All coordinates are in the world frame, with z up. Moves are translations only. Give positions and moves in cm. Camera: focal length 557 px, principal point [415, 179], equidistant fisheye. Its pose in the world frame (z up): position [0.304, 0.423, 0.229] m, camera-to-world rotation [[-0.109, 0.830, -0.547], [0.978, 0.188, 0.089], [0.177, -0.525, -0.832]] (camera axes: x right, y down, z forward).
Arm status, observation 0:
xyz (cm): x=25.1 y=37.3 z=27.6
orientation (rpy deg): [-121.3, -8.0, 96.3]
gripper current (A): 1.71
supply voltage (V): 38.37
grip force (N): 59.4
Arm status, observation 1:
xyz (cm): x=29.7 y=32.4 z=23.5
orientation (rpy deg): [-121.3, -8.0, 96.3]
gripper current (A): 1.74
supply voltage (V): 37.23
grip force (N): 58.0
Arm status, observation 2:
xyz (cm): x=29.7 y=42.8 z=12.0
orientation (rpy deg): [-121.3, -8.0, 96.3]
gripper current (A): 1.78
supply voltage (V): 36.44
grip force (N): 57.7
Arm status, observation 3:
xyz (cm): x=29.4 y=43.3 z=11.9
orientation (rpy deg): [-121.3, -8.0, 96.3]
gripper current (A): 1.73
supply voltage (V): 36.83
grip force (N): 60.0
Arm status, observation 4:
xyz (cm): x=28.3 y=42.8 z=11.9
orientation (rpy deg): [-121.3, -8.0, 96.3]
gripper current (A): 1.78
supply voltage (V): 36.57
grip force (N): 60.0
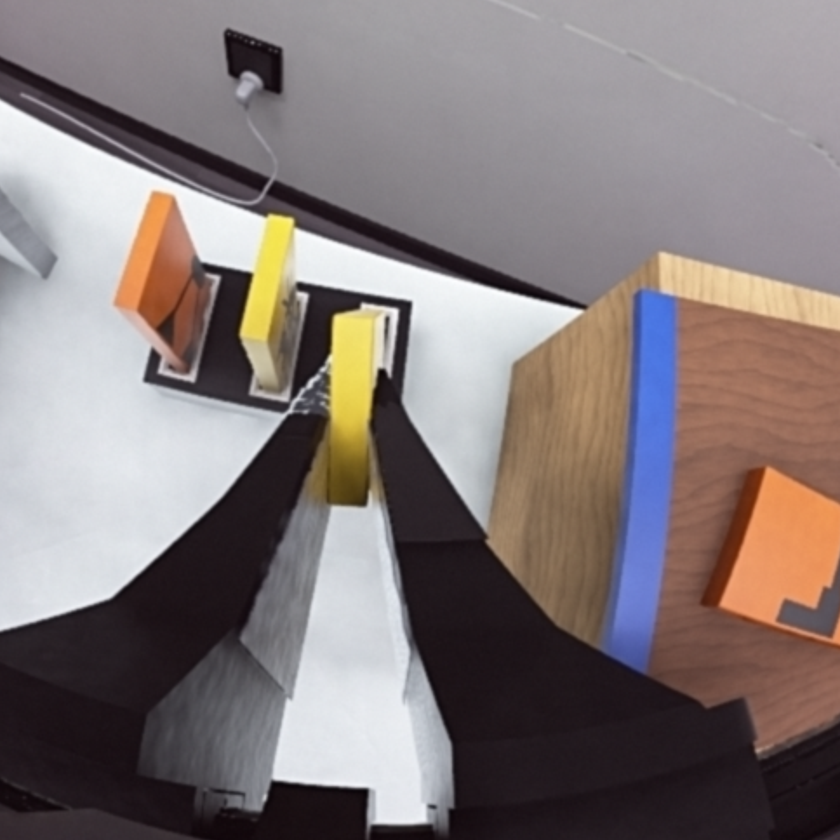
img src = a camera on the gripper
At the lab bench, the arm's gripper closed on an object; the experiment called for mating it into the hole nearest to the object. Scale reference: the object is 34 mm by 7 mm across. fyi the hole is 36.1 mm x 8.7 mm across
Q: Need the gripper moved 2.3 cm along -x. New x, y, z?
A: x=26.0 y=42.8 z=11.9
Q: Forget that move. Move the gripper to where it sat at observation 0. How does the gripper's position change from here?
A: x=-3.2 y=-5.5 z=15.7
